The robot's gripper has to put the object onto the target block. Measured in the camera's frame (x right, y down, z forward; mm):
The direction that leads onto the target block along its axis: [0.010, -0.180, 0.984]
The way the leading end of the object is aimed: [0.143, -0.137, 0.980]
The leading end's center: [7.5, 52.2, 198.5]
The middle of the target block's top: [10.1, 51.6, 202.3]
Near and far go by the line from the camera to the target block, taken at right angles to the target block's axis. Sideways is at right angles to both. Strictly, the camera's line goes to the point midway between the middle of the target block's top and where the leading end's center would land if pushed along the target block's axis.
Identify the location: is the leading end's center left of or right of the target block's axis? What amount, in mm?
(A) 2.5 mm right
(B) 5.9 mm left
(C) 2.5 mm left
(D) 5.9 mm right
C
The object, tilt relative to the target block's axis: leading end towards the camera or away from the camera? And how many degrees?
3° away
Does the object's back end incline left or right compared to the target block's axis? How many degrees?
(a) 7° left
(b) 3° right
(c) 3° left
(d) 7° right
a
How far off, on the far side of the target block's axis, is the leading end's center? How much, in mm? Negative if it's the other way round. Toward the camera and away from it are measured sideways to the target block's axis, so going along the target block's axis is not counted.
-0.3
